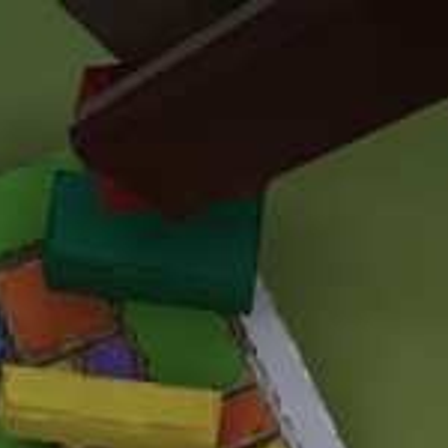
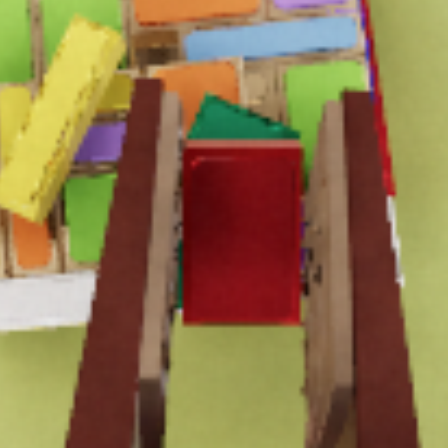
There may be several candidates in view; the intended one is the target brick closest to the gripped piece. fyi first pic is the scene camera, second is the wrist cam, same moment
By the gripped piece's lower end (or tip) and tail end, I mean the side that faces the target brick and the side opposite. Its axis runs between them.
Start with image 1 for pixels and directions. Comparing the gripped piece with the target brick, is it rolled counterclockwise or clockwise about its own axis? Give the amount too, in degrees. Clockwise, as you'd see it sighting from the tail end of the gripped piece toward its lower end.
Counterclockwise, 24°

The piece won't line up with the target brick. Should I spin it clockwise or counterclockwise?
Spin it 24° clockwise.

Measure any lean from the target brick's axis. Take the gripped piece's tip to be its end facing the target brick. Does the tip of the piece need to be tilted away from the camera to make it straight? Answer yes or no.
yes

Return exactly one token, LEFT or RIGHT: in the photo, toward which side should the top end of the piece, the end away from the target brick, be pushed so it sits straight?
LEFT

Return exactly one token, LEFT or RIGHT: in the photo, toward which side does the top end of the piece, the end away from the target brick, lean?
RIGHT

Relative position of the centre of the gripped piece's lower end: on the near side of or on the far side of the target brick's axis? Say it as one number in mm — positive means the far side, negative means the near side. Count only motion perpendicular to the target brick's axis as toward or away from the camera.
5.2

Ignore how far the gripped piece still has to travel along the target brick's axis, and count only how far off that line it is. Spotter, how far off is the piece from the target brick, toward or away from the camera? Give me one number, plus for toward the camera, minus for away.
-5.2 mm

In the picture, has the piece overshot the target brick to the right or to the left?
It has overshot to the right.

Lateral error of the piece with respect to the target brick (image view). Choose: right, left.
Right
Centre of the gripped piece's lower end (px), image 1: (169, 155)
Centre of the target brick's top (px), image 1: (154, 224)
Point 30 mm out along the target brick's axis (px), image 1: (149, 103)
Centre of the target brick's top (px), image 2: (211, 205)
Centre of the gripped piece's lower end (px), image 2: (241, 225)
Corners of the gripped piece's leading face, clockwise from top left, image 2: (184, 140), (298, 140), (297, 307), (185, 308)
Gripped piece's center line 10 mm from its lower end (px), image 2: (242, 238)
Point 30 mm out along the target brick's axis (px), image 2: (206, 179)
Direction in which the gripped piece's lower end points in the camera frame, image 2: [0.03, -0.09, 1.00]
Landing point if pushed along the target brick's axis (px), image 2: (241, 231)
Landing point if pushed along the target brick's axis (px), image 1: (170, 191)
